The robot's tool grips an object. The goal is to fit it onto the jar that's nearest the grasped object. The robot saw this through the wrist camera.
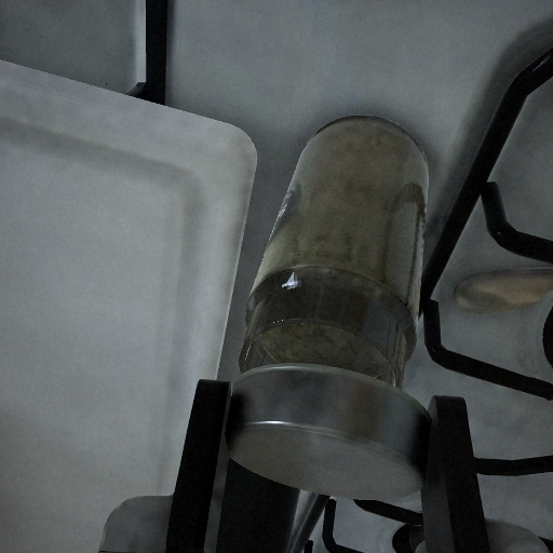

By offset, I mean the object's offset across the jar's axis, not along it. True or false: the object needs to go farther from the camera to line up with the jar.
False
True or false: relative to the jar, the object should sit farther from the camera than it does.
False
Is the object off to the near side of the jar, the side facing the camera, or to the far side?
far
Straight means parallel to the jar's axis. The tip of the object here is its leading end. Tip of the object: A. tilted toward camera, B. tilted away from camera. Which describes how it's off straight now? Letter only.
A
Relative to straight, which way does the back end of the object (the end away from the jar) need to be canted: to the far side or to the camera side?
Camera side
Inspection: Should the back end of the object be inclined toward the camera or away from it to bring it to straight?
The back end should be inclined 14° toward the camera.
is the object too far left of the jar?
no
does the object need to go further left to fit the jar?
yes
